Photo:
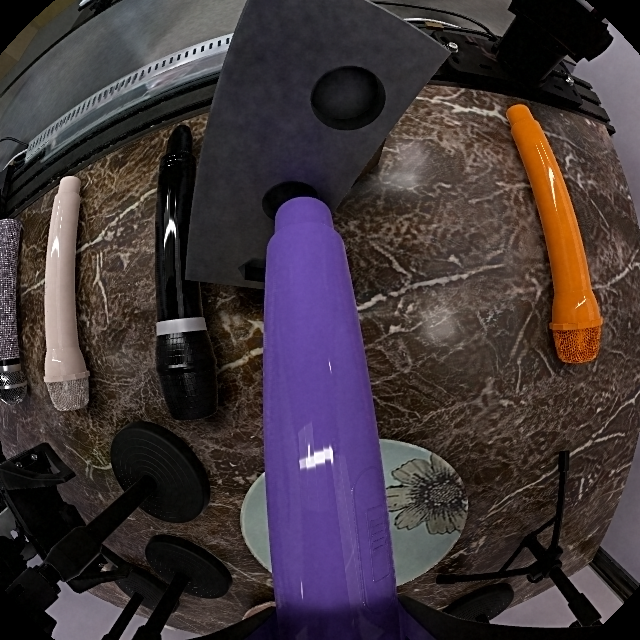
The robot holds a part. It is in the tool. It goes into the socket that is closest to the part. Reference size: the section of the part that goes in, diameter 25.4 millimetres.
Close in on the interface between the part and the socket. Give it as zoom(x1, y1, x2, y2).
zoom(160, 120, 430, 390)
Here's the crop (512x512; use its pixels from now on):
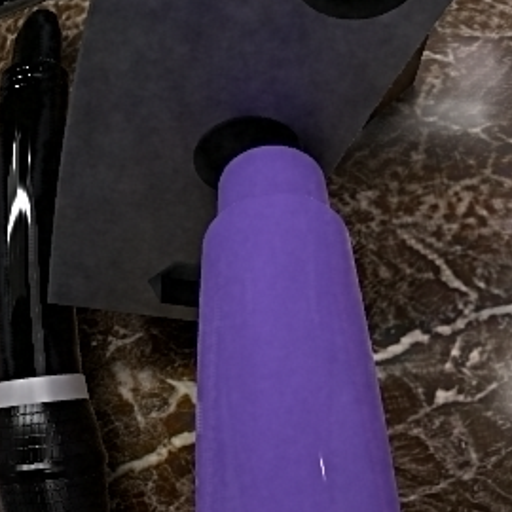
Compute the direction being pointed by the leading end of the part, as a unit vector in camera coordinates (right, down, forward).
[-0.08, -0.87, 0.49]
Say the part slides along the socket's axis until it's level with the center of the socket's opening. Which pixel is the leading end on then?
(270, 173)
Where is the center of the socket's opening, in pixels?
(248, 159)
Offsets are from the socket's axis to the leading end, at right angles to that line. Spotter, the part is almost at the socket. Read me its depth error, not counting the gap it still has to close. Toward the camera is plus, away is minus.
-5.5 mm
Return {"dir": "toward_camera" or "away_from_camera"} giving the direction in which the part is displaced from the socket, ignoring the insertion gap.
{"dir": "away_from_camera"}
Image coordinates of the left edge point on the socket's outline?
(193, 164)
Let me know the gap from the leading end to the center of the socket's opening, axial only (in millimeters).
4.0 mm
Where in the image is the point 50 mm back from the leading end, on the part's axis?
(285, 364)
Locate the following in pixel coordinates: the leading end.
(271, 185)
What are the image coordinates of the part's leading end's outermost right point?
(324, 181)
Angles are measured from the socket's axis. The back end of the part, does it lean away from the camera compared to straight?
No
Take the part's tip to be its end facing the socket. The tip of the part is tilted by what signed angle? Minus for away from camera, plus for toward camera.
-4.1°
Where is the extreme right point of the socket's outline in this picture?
(303, 154)
